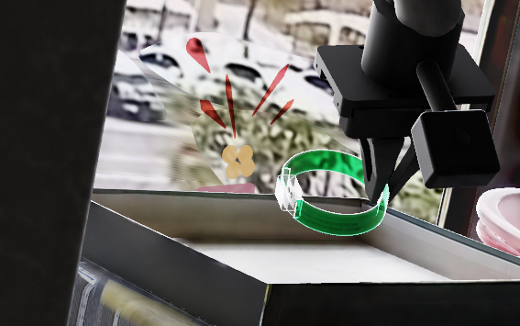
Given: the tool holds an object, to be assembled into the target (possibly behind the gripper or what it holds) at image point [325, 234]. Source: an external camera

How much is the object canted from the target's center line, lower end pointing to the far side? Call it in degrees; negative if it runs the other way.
25
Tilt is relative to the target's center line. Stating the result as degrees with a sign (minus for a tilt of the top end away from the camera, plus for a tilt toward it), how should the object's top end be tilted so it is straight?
-25°
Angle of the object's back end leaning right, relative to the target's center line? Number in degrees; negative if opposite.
0
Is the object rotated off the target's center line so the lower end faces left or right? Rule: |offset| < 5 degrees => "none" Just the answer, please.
none
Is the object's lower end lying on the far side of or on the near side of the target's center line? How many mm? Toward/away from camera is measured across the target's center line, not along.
Unclear from this view: somewhere between 8 mm to the near side and 7 mm to the far side. I'd look again from closer, or from another side.
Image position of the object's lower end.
(331, 200)
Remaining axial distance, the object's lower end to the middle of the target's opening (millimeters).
24 mm
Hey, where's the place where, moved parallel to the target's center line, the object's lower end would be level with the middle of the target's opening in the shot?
(324, 235)
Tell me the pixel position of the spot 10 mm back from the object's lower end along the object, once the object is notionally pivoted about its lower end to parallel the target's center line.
(334, 186)
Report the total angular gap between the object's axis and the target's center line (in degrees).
25 degrees
